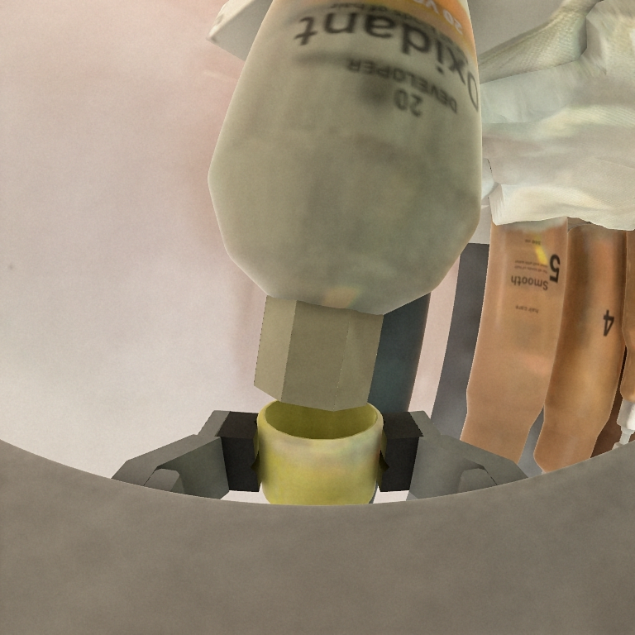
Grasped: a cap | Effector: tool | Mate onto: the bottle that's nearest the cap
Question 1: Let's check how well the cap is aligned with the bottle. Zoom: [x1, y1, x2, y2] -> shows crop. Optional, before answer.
[190, 330, 430, 570]
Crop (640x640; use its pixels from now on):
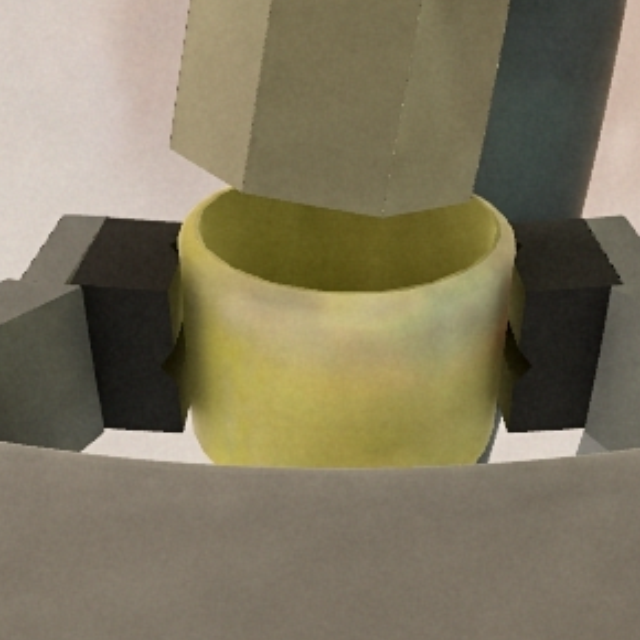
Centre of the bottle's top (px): [323, 160]
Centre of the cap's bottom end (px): [347, 221]
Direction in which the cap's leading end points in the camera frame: [0.02, -0.99, -0.11]
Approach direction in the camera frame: [0.16, -0.99, -0.05]
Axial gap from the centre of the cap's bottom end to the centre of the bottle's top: 7 mm
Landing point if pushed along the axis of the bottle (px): [359, 150]
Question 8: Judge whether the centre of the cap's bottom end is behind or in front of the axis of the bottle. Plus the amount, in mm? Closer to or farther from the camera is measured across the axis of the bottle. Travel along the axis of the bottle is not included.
6 mm behind
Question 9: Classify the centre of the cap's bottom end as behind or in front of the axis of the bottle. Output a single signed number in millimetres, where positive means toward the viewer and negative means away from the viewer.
-6
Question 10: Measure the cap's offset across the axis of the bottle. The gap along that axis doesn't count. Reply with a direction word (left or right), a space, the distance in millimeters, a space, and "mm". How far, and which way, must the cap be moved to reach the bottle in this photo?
left 3 mm
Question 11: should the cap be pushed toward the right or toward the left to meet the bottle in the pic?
toward the left
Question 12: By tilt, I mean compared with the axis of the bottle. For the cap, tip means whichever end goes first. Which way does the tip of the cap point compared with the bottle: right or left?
Left
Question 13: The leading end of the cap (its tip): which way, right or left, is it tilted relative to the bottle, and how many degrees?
Left, 8°
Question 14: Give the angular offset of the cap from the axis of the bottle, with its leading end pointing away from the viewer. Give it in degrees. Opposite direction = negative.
-4
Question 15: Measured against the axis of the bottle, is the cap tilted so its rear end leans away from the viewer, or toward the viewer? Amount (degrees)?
4° away
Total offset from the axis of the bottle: 6 mm
